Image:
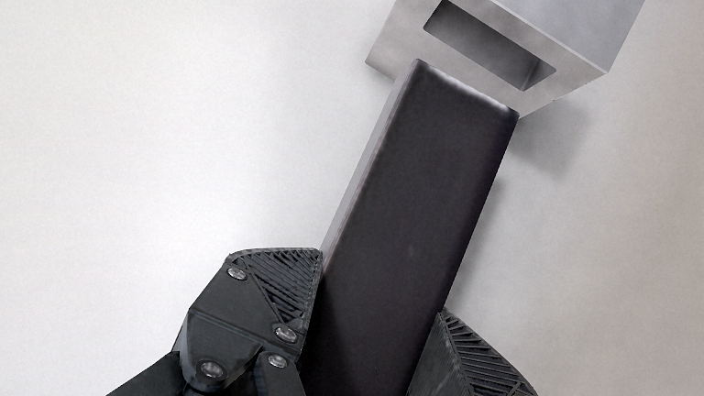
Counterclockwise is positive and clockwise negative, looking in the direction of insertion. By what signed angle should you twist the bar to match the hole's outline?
+3°

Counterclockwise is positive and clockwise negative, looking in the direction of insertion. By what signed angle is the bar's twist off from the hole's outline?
-3°

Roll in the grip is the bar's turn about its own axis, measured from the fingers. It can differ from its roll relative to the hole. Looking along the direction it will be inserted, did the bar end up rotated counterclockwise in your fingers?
No

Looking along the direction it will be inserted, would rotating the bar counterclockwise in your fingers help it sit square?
Yes

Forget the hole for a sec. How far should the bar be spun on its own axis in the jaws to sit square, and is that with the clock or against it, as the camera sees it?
5 degrees against the clock

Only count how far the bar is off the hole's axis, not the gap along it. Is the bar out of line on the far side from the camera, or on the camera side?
On the far side from the camera, 11.1 mm.

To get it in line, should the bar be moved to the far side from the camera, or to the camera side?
To the camera side, 11.1 mm.

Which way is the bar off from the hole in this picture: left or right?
left

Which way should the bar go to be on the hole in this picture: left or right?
right

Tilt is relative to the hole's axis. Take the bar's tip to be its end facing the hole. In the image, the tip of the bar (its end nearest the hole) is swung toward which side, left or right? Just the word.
left

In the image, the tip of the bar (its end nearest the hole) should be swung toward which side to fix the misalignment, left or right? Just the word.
right
